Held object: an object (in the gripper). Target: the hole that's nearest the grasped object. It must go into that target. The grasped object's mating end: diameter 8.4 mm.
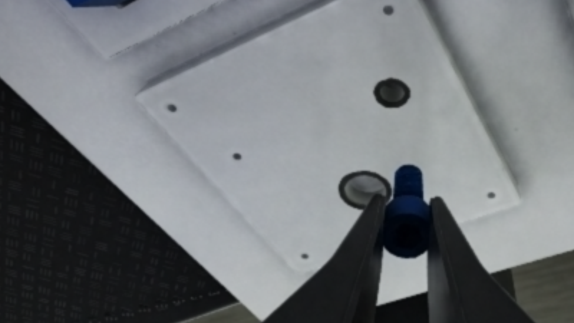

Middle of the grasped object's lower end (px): [408, 175]
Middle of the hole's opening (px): [391, 93]
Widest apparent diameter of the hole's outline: 25 px
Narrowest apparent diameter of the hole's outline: 21 px
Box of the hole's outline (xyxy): [379, 83, 404, 103]
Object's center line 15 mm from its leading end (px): [407, 205]
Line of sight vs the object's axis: 30 degrees

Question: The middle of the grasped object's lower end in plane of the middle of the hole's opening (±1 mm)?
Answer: No
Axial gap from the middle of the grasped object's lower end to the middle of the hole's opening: 35.7 mm
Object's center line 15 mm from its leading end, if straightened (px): [406, 215]
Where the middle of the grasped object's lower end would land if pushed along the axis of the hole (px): [412, 107]

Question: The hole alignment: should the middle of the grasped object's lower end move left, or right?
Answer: Left

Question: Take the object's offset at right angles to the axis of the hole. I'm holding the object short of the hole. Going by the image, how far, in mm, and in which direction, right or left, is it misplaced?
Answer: 7.8 mm, right

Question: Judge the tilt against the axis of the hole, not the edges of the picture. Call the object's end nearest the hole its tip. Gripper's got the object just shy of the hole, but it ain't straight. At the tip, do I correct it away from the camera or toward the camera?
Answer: Toward

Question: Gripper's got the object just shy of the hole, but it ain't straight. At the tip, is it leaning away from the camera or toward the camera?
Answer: Away

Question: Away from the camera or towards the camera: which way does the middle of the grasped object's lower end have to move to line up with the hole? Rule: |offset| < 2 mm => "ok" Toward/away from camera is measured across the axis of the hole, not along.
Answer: Towards

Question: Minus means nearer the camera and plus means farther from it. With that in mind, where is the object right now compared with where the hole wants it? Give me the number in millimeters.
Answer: +5.0 mm
